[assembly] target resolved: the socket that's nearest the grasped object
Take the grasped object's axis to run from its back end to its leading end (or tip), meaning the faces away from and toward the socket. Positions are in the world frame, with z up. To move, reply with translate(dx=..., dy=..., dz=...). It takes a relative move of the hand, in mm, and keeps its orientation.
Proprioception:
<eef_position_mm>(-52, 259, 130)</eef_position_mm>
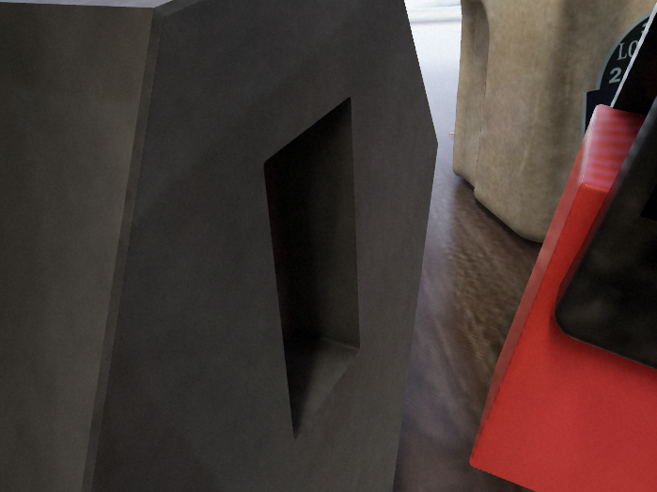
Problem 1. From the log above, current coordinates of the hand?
(-52, 259, 130)
